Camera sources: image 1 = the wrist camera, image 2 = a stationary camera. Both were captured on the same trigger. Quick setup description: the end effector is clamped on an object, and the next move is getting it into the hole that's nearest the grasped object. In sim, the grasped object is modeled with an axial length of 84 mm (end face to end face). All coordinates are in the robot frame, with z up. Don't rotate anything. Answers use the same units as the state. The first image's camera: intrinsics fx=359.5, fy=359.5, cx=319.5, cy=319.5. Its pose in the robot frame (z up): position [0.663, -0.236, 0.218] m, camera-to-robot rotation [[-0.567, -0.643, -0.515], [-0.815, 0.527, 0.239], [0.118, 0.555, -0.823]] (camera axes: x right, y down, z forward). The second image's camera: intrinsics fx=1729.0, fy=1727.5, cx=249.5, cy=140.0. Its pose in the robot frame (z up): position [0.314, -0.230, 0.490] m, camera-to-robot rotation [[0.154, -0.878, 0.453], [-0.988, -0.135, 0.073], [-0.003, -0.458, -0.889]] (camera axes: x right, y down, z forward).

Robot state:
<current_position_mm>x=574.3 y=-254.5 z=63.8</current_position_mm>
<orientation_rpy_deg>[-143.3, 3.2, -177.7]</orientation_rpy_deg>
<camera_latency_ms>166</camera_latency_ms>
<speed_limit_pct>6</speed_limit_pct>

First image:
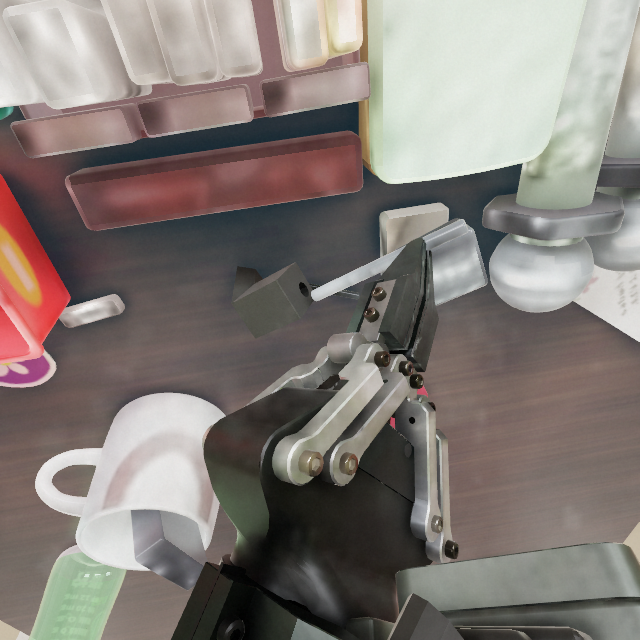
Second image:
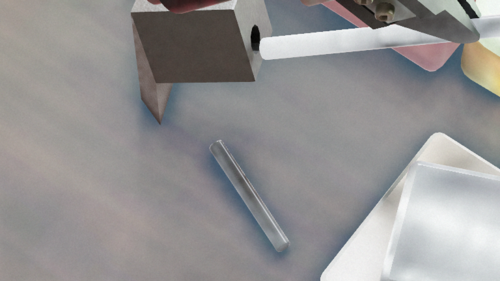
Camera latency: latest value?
166 ms

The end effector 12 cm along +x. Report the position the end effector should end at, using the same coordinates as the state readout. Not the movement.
x=694.3 y=-254.5 z=63.8
